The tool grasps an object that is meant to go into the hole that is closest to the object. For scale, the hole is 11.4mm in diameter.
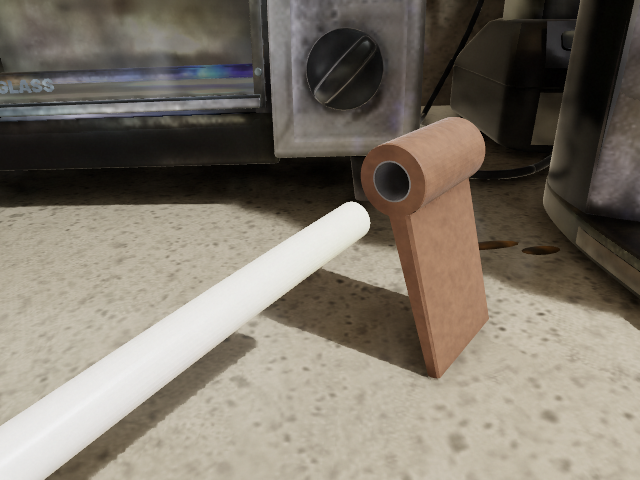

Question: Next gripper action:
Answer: Swing the object's rear end 3 degrees toward the top of the picture and 3 degrees to the near side, pivoting on its leading end. Move the object 4.1 mm toward the top of the picture and 5.1 mm to the near side. Then slide it straight in.

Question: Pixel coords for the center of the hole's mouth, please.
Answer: (391, 181)

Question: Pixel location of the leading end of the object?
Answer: (358, 216)

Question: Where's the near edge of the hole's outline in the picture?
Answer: (406, 173)

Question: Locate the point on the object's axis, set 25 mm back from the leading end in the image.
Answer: (297, 257)

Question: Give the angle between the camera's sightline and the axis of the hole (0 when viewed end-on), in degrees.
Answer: 36

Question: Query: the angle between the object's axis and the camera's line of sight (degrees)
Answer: 44

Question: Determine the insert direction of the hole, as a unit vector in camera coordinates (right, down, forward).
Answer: [0.63, -0.36, 0.69]

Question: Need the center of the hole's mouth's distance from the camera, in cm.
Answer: 13.9 cm

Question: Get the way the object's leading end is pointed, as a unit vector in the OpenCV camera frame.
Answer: [0.64, -0.42, 0.65]

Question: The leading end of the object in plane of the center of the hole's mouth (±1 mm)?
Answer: no

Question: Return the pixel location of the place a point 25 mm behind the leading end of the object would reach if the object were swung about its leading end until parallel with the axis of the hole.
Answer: (297, 251)
